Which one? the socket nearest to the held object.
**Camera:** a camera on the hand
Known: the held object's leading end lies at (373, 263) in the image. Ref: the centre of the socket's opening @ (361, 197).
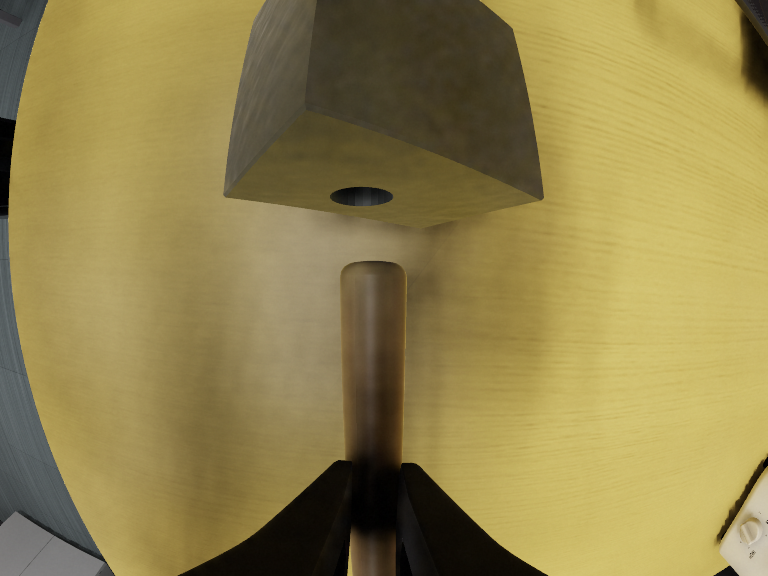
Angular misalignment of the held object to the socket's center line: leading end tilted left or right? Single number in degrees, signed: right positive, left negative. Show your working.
Leading end at (373, 263)
50 mm back along its center line: (373, 513)
If it were straight, that would be at (376, 512)
The difference has a component of 3.1 px left
At about 4.96 px/mm, that's 3.1 / 4.96 = 0.6 mm
Its rear end leans asin(0.6 / 50) = 1° that way, so its leading end points right
Answer: 1
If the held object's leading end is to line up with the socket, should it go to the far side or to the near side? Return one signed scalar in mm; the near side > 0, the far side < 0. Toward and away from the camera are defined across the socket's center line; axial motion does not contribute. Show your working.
Leading end at (373, 263), socket at (361, 197)
Gap along the axis ≈ 14.1 mm
Pushed straight in, it lands at (373, 190)
Its miss has a component of 6.9 px to the near side
Scale that way ≈ 1.6 px/mm
Offset = 6.9 / 1.6 = 4.3 mm
Answer: -4.3
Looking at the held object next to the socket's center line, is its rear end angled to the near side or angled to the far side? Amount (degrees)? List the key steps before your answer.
If it were straight, the held object would be seen about 83° from end-on
It's seen about 82° from end-on
Its rear end leans 83 - 82 = 1° to the near side, so its leading end points to the far side
Answer: near side, 1°
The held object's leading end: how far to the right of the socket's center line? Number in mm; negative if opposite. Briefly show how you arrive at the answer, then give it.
Leading end at (373, 263), socket at (361, 197)
Gap along the axis ≈ 14.1 mm
Pushed straight in, it lands at (373, 190)
Its miss has a component of 11.6 px right
Scale that way ≈ 5.1 px/mm
Offset = 11.6 / 5.1 = 2.3 mm
Answer: 2.3
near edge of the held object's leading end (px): (374, 258)
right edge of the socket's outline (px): (393, 197)
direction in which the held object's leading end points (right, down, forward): [0.00, -1.00, 0.06]
